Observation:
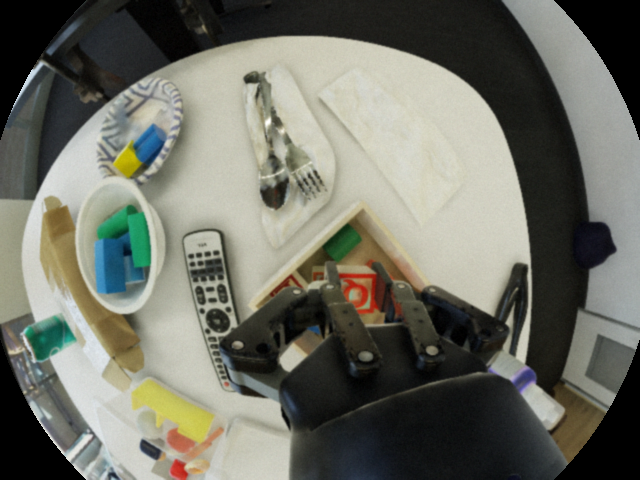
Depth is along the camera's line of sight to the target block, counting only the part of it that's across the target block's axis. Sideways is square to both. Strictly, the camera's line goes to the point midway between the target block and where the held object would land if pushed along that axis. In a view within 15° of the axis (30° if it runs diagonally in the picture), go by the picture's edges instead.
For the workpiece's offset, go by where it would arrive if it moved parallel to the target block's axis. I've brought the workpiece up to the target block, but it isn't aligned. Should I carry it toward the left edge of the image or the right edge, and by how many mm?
The left edge, 17.5 mm
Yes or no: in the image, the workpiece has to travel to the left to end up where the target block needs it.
Yes
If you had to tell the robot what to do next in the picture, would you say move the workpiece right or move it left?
I'd say move it left.
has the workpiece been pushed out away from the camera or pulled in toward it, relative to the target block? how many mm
pulled in toward the camera, 5.3 mm
